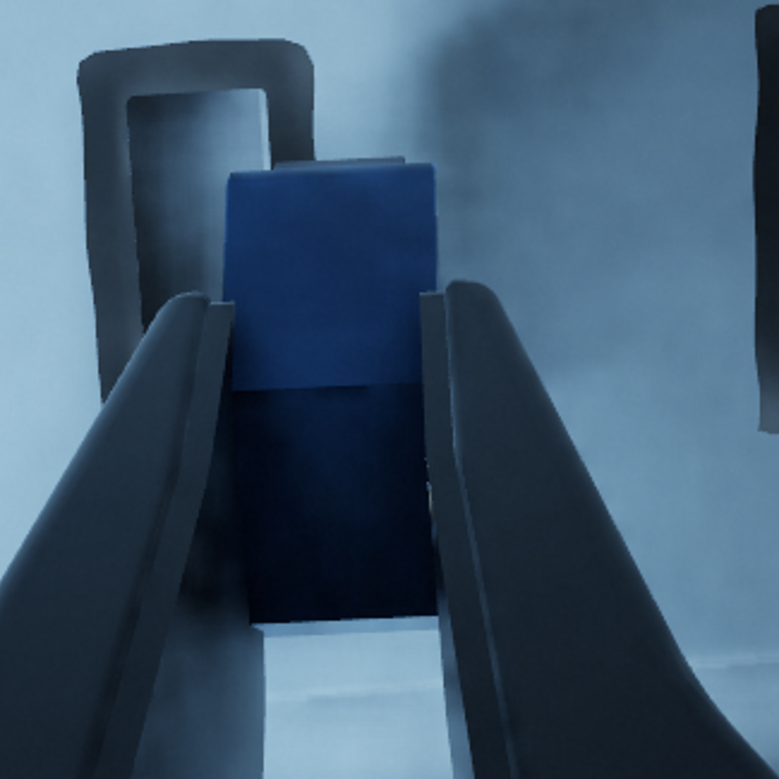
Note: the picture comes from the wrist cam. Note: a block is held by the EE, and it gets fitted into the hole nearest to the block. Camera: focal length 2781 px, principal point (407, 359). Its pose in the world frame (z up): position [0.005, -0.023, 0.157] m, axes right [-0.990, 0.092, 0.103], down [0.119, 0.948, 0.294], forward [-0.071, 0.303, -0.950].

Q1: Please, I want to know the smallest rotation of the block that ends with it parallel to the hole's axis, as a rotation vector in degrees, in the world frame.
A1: [-4, -6, 0]
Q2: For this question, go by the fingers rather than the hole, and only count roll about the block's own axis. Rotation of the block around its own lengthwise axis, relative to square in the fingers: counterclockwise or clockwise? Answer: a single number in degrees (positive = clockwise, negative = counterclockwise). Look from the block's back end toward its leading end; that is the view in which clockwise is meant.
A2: 1
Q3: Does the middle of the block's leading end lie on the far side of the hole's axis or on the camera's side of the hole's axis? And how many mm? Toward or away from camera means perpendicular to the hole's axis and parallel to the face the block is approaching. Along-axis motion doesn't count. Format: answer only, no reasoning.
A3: 2 mm to the far side
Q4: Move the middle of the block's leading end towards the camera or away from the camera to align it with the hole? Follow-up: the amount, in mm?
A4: 2 mm towards
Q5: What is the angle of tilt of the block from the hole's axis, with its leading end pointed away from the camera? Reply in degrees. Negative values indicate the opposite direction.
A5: 4
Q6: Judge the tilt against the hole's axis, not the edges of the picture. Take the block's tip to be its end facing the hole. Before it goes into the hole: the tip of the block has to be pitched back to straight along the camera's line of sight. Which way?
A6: Toward the lens
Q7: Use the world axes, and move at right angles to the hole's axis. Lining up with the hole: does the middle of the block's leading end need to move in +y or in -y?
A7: -y
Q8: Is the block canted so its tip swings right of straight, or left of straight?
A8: Right
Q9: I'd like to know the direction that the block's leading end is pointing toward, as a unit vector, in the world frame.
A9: [-0.10, 0.07, -0.99]
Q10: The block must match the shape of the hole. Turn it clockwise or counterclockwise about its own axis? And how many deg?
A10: 0°
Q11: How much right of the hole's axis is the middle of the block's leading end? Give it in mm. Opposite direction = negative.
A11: 6
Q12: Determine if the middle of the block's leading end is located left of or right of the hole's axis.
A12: right
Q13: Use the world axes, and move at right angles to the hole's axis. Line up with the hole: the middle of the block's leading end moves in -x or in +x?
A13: +x
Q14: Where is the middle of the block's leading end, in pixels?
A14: (349, 344)
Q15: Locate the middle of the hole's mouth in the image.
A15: (207, 270)
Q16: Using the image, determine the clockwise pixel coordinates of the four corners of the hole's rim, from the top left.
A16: (124, 94), (268, 86), (287, 439), (148, 449)
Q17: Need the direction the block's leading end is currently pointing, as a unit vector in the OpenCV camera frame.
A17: [0.00, -0.24, 0.97]
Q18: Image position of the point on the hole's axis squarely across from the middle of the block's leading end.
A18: (216, 339)
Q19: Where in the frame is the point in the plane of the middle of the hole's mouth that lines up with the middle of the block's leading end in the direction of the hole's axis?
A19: (330, 276)
